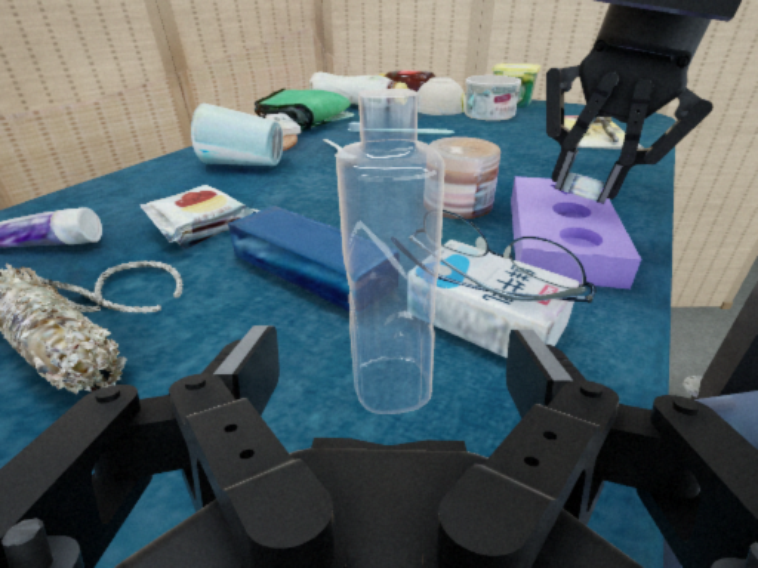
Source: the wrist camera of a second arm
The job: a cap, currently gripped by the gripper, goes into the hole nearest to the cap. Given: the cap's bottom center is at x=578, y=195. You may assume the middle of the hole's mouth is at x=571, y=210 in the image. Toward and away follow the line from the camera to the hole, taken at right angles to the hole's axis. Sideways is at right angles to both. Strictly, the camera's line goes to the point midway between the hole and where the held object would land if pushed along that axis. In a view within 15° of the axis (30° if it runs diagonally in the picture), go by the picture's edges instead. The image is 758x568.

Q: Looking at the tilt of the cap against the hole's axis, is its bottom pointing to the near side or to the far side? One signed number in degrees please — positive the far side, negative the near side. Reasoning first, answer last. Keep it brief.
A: If it were straight, the cap would be seen about 69° from end-on
It's seen about 90° from end-on
Its upper end leans 90 - 69 = 21° to the far side, so its bottom points to the near side
Answer: -21
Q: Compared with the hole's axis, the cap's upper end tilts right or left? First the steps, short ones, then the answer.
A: Bottom at x=578, y=195
10 mm back along its center line: x=583, y=185
If it were straight, that would be at x=581, y=186
The difference has a component of 1.7 px right
At about 1.13 px/mm, that's 1.7 / 1.13 = 1.5 mm
Its upper end leans asin(1.5 / 10) = 9° that way, so its bottom points left
Answer: right
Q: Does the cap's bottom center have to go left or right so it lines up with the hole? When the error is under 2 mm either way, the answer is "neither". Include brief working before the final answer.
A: Bottom at x=578, y=195, hole at x=571, y=210
Gap along the axis ≈ 14.3 mm
Pushed straight in, it lands at x=575, y=209
Its miss has a component of 3.5 px right
Scale that way ≈ 1.09 px/mm
Offset = 3.5 / 1.09 = 3.2 mm
Answer: left
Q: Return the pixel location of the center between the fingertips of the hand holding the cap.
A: x=582, y=188
